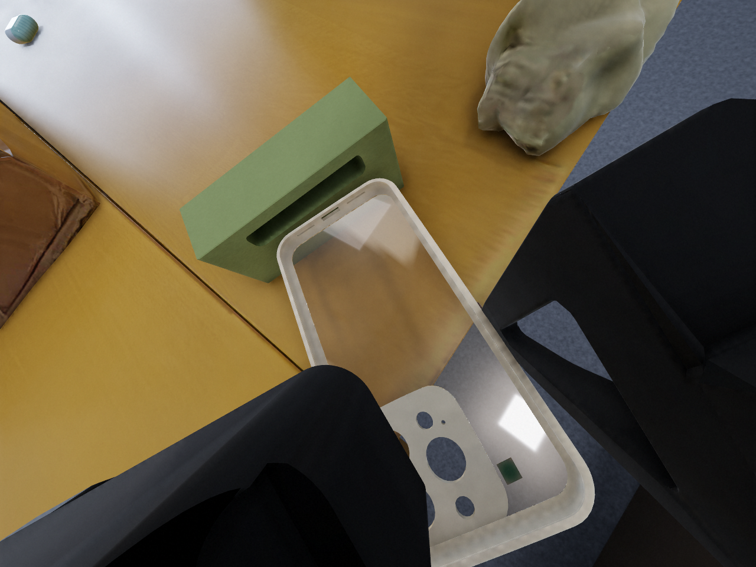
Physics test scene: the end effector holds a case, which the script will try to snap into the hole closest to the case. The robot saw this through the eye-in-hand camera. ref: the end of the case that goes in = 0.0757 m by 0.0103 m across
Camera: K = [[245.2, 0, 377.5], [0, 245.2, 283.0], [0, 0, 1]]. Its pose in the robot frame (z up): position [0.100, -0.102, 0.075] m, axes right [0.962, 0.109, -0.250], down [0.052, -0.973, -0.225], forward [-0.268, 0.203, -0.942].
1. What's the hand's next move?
Swing the case's tail end 5 degrees right and 5 degrees farther from the camera, pivoting on its leading end. Move the case 8.4 mm left. Then guide it straight in.

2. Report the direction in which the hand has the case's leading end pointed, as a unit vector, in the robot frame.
[-0.55, 0.83, -0.09]

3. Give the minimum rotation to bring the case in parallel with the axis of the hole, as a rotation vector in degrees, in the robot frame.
[4, 3, 4]
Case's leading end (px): (329, 211)
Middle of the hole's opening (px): (306, 204)
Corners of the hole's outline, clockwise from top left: (243, 239), (359, 153), (367, 170), (261, 248)
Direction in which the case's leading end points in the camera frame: [-0.42, -0.81, 0.40]
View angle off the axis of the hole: 48 degrees
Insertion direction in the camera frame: [-0.51, -0.80, 0.33]
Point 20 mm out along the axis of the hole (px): (322, 229)
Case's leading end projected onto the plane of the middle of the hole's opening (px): (319, 197)
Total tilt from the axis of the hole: 7 degrees
